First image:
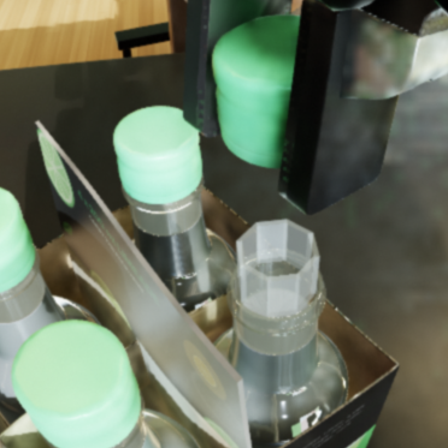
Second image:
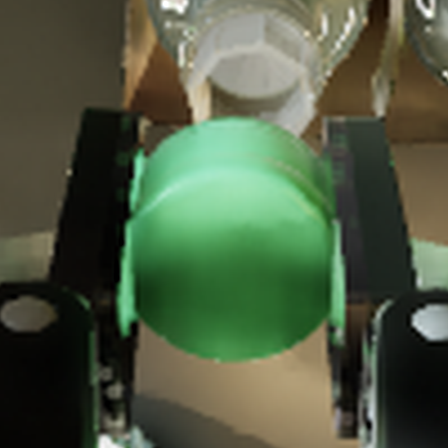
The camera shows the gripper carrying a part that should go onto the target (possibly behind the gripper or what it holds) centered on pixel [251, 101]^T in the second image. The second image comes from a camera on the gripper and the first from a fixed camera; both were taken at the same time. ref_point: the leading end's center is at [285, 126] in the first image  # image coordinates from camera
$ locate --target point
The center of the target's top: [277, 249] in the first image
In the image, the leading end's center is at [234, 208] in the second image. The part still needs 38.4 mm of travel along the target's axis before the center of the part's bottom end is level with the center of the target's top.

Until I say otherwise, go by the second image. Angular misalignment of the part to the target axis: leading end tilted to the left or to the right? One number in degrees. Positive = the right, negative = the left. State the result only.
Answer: -1
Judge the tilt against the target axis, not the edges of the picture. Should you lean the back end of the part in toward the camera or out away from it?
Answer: away
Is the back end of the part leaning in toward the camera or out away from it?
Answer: toward
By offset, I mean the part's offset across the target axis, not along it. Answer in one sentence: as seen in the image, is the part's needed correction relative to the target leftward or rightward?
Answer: Its needed correction is rightward.
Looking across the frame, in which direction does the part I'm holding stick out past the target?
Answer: To the left.
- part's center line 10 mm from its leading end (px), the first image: [283, 84]
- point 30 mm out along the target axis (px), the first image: [279, 154]
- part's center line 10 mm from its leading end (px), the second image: [233, 241]
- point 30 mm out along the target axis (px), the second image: [247, 181]
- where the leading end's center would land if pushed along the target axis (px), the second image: [242, 101]
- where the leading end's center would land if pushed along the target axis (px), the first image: [281, 252]
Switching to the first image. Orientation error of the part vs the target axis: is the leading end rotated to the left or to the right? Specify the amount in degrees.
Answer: 3 deg right
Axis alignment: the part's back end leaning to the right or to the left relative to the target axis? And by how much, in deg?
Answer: 3 deg left
